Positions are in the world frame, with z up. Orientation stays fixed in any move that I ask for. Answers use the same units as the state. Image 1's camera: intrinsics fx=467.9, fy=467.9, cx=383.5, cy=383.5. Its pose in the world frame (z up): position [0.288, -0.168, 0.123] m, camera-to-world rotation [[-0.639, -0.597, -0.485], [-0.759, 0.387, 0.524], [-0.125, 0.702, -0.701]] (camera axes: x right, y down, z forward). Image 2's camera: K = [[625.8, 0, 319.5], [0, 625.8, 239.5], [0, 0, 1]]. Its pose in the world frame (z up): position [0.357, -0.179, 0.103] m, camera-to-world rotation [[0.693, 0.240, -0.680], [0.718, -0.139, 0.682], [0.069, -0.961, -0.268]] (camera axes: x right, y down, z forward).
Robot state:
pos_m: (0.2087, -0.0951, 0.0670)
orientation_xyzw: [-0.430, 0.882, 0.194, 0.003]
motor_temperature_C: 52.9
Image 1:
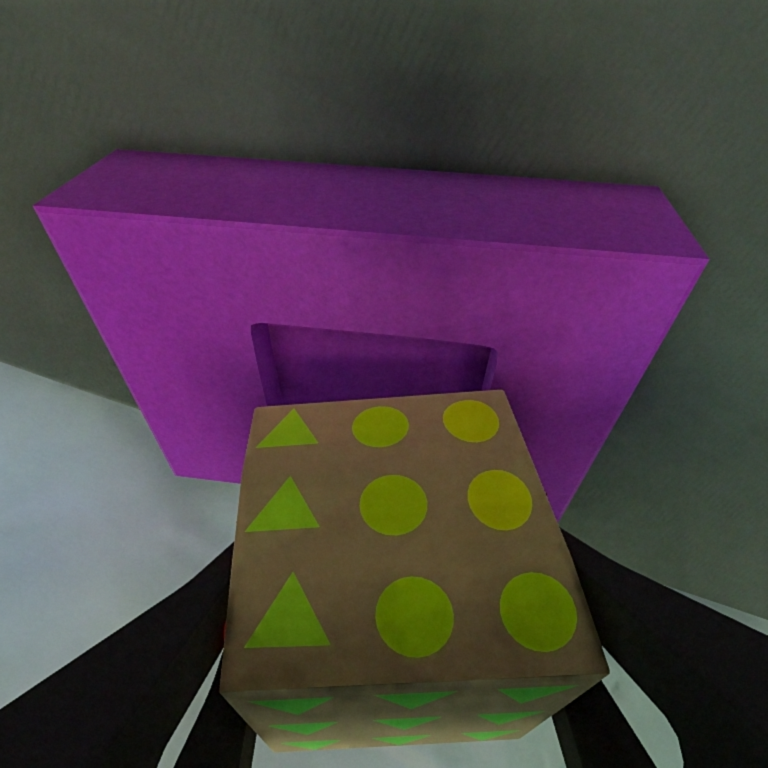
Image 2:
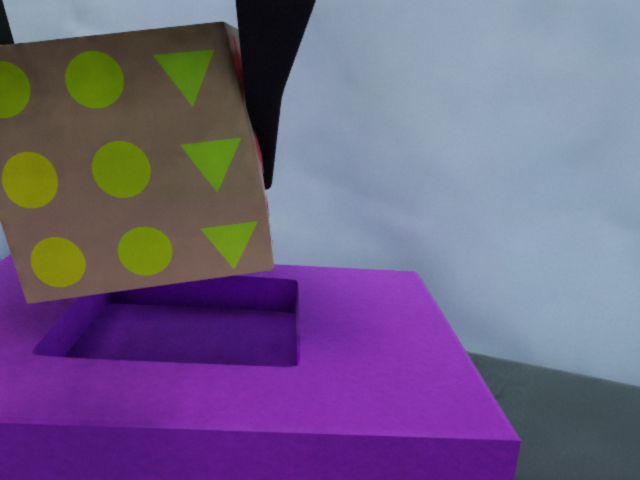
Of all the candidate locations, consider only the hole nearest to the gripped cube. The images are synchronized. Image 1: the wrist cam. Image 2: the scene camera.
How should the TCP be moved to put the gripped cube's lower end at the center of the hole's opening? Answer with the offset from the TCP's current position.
(0.0058, 0.0033, -0.0157)
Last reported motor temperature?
52.9 C
